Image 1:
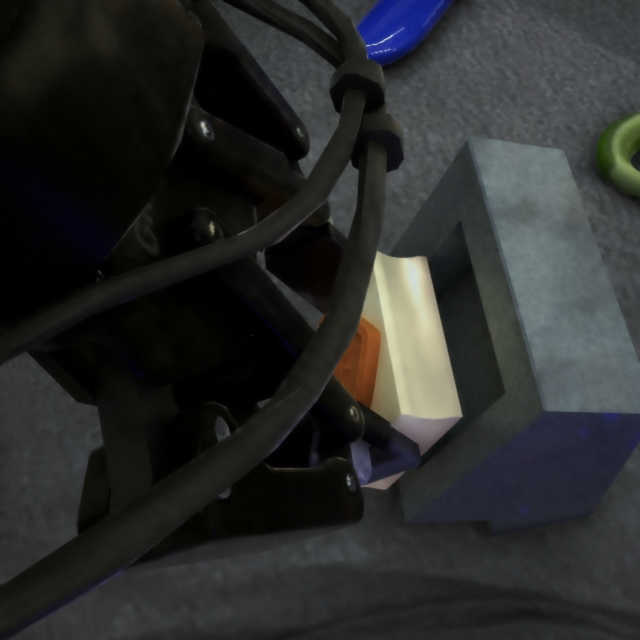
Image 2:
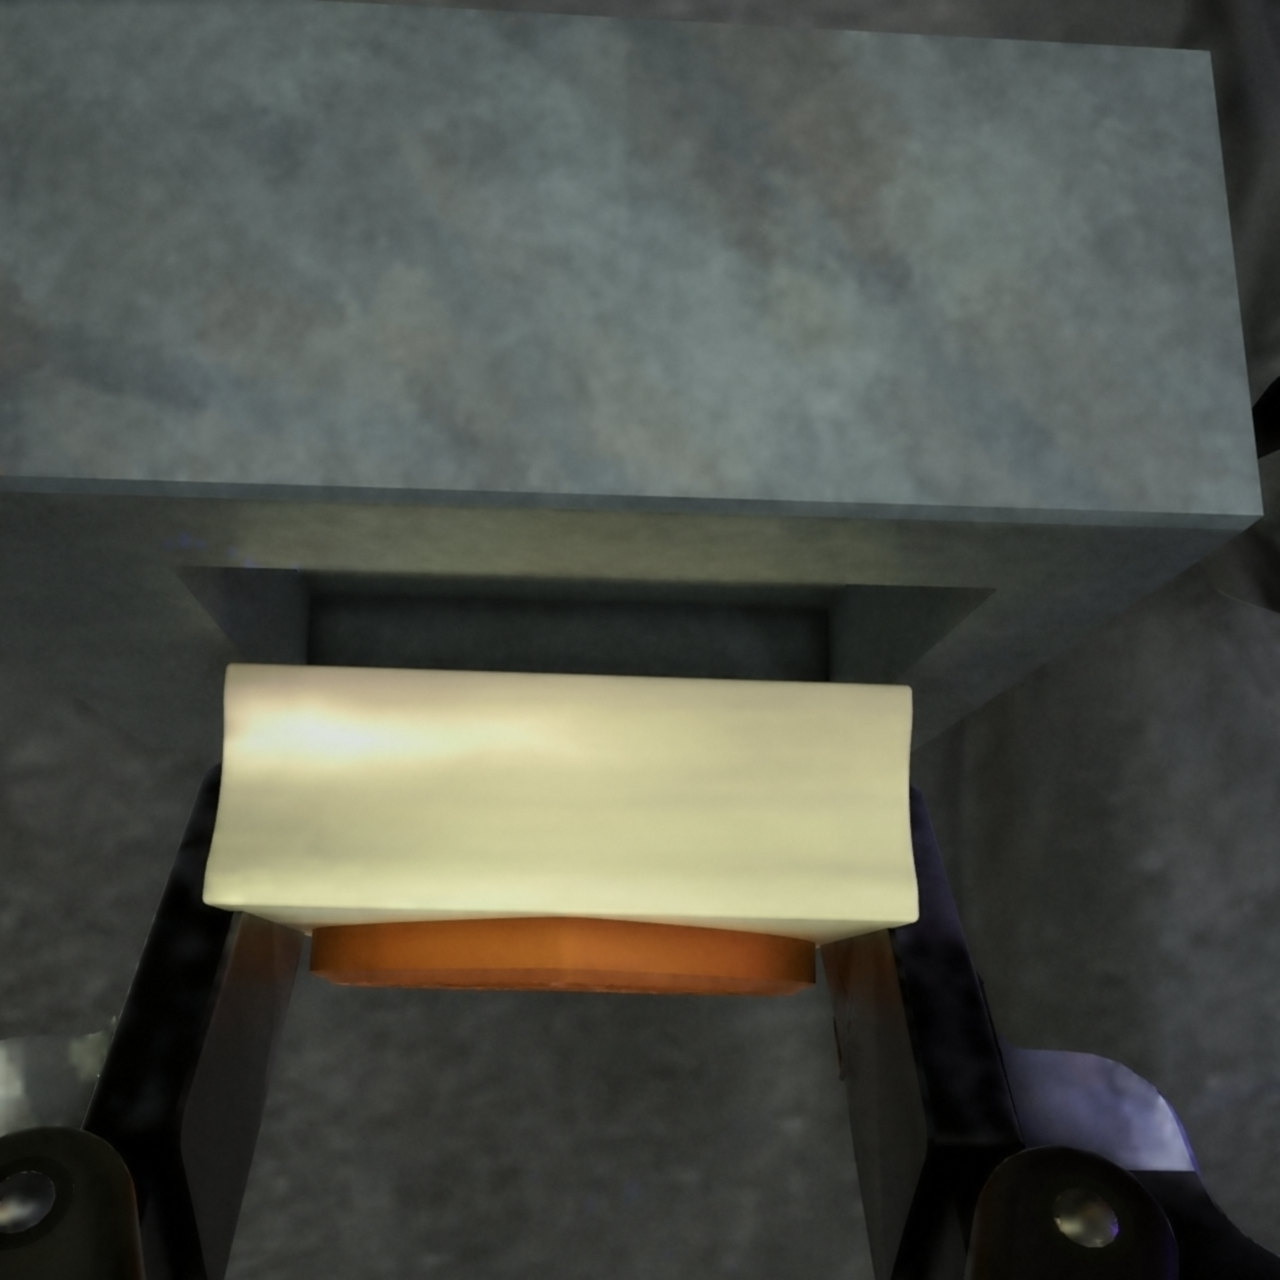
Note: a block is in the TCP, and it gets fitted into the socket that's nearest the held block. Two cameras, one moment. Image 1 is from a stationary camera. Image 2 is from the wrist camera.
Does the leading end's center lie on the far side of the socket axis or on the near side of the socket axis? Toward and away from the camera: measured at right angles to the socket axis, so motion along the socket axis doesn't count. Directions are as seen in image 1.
far side
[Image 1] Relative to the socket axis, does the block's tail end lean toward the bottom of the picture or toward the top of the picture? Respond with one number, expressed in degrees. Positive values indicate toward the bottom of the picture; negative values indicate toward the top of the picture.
-1
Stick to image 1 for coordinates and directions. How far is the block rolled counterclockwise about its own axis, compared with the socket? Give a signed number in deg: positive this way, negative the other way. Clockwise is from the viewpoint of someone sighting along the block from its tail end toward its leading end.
+1
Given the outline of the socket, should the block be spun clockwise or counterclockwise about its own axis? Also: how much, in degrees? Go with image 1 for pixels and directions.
clockwise, 1°
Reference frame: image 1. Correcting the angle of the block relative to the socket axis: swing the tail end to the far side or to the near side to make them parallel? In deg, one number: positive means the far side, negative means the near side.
0
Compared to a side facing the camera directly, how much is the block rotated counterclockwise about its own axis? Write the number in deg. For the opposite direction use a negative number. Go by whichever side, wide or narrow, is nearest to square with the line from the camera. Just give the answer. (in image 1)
+30
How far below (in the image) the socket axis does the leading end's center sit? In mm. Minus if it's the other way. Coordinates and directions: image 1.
+8.0
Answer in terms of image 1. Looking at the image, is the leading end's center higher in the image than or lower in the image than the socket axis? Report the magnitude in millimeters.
lower, 8.0 mm
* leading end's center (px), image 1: x=406, y=376
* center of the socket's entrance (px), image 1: x=437, y=349
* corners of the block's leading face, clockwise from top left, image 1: x=426, y=256, x=463, y=416, x=387, y=490, x=362, y=345
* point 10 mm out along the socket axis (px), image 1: x=405, y=348
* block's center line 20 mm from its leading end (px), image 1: x=343, y=372
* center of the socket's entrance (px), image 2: x=579, y=672
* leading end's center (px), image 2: x=571, y=738
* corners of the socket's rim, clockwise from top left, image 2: x=168, y=565, x=998, y=588, x=831, y=737, x=302, y=727
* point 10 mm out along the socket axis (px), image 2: x=576, y=795
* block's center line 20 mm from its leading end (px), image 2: x=563, y=960
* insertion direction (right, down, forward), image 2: [0.01, -0.97, 0.25]
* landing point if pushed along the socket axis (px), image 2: x=571, y=714
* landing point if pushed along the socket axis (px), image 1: x=413, y=376
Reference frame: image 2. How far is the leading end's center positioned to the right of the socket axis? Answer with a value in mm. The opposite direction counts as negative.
-0.5
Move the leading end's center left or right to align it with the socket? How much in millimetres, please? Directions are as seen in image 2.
right, 0.5 mm
